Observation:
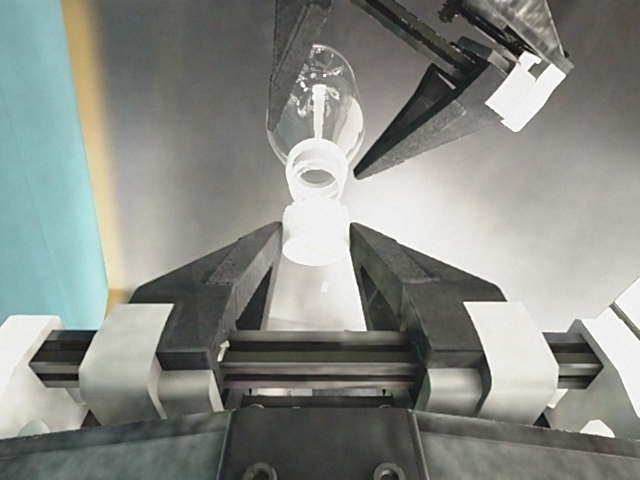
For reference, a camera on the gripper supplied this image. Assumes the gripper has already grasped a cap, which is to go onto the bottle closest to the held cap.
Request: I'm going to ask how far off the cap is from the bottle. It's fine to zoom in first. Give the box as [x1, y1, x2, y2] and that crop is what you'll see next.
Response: [240, 110, 390, 260]
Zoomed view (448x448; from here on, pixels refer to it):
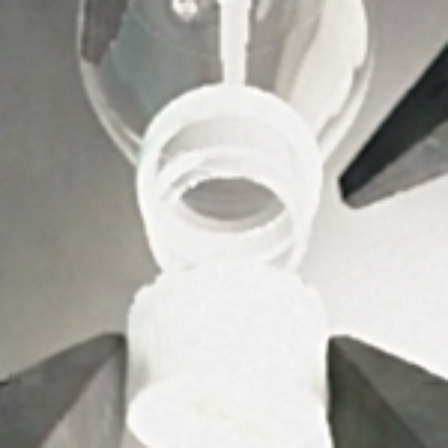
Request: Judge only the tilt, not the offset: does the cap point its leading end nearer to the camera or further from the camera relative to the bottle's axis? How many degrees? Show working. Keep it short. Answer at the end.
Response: If it were straight, the cap would be seen about 34° from end-on
It's seen about 57° from end-on
Its back end leans 57 - 34 = 23° further from the camera, so its leading end points nearer to the camera
So: nearer, 23°
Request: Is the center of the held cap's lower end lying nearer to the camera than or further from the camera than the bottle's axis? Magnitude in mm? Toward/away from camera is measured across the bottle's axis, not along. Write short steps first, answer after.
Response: Leading end at [226, 317], bottle at [228, 237]
Gap along the axis ≈ 11.1 mm
Pushed straight on, it lands at [226, 279]
Its miss has a component of 42.5 px further from the camera
Scale that way ≈ 5.36 px/mm
Offset = 42.5 / 5.36 = 7.9 mm
So: further, 7.9 mm
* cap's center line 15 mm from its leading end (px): [226, 402]
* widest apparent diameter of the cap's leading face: 196 px
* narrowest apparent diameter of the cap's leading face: 107 px
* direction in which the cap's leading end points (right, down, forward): [0.00, -0.87, 0.49]
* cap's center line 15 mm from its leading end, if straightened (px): [227, 375]
